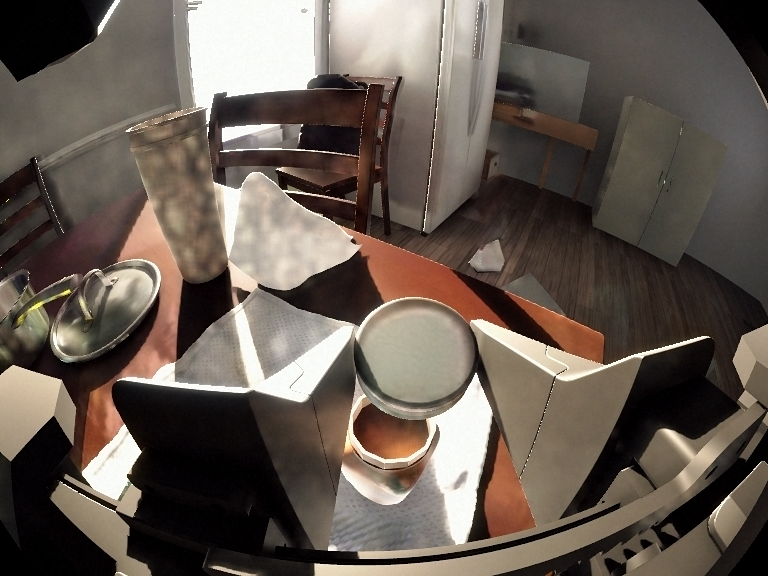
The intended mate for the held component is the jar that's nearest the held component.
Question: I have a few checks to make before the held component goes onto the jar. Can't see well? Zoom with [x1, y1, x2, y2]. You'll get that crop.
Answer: [340, 270, 550, 480]
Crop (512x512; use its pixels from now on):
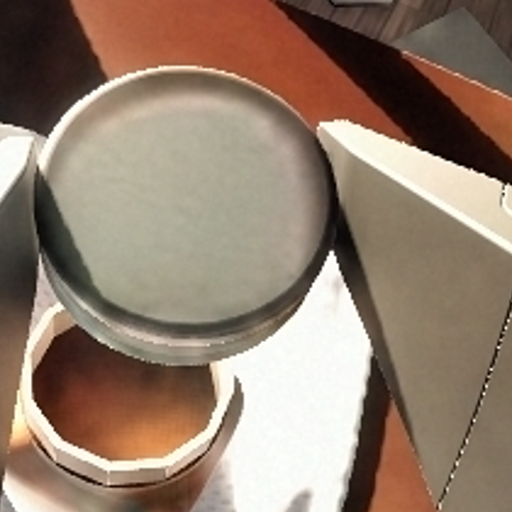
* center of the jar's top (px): (127, 370)
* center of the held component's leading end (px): (181, 228)
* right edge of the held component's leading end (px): (321, 248)
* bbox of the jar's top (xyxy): [21, 282, 233, 471]
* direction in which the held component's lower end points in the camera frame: [0.01, 0.63, 0.78]
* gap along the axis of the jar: 26.9 mm
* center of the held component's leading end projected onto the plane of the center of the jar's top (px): (163, 315)
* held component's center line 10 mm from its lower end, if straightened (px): (189, 186)
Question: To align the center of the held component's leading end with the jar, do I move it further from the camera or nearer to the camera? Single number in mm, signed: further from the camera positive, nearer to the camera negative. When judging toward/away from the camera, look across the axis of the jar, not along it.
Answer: -11.9
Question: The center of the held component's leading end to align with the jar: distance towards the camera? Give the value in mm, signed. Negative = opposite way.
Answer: 11.9
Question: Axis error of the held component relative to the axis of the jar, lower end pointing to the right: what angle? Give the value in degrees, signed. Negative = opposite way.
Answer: 1
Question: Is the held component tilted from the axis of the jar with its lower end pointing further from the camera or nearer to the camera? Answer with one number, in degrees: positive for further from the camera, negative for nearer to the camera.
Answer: 11
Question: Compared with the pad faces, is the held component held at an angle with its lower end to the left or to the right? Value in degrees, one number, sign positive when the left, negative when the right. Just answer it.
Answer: 1
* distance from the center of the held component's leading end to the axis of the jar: 12.6 mm
